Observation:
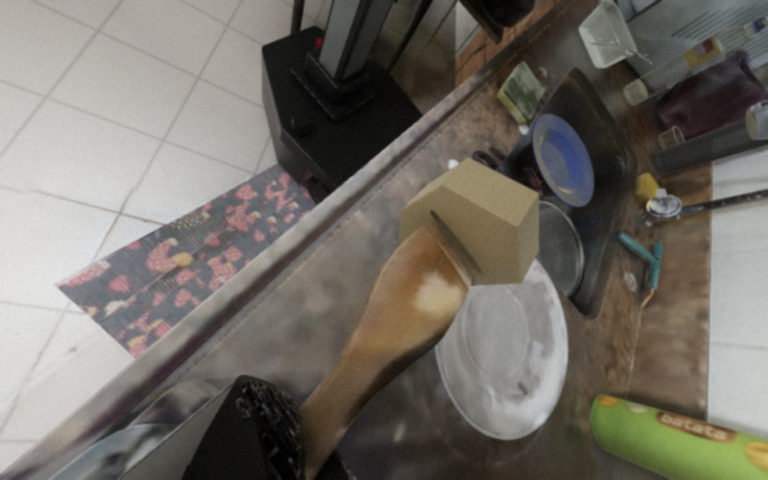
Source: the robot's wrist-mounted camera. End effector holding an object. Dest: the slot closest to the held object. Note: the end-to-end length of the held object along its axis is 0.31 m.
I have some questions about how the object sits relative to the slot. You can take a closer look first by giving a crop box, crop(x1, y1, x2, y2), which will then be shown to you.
crop(210, 90, 600, 480)
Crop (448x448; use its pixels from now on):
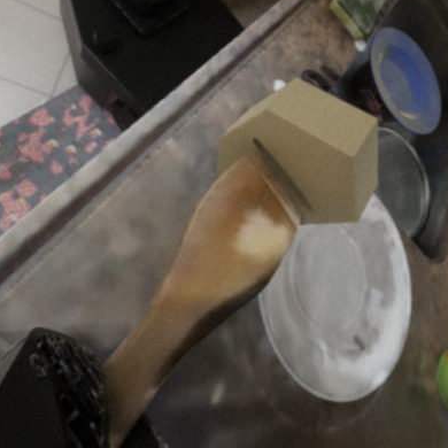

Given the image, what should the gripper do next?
Tilt the object's back end 16.2° away from the camera, pivoting on its leading end. Move the object 1.8 mm towards the camera. Then guide it straight in.
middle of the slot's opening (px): [283, 176]
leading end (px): [276, 183]
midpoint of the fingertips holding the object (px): [103, 390]
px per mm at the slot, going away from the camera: 0.9
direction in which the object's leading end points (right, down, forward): [0.56, -0.48, 0.68]
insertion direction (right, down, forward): [0.63, -0.63, 0.45]
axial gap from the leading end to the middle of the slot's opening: 6.9 mm
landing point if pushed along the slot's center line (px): [282, 177]
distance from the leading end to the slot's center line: 1.8 mm
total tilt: 16.3°
